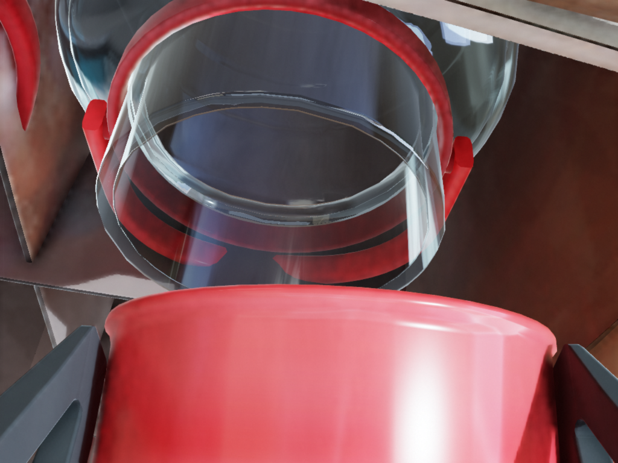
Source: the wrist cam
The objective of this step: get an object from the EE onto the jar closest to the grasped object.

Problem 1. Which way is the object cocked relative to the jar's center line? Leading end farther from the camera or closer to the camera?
Closer

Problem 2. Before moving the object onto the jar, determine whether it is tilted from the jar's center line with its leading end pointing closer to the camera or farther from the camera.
Closer

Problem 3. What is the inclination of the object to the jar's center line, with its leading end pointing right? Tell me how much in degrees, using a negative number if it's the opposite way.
0

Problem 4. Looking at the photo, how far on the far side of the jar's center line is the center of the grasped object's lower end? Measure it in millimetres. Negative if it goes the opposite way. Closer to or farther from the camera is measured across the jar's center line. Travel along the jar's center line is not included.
+3.3

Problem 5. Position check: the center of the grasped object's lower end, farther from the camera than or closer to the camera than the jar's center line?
Farther

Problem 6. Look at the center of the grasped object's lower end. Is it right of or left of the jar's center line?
Right

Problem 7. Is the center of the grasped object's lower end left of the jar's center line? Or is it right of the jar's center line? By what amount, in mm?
17.3 mm right

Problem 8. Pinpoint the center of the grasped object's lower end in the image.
[327, 341]

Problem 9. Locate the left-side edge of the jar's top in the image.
[98, 220]

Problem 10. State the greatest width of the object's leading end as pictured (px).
449

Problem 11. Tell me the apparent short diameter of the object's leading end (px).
85

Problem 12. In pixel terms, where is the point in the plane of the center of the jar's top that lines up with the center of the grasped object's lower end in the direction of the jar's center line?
[330, 243]

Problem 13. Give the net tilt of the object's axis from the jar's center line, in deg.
18

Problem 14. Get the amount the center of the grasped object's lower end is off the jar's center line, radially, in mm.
17.6
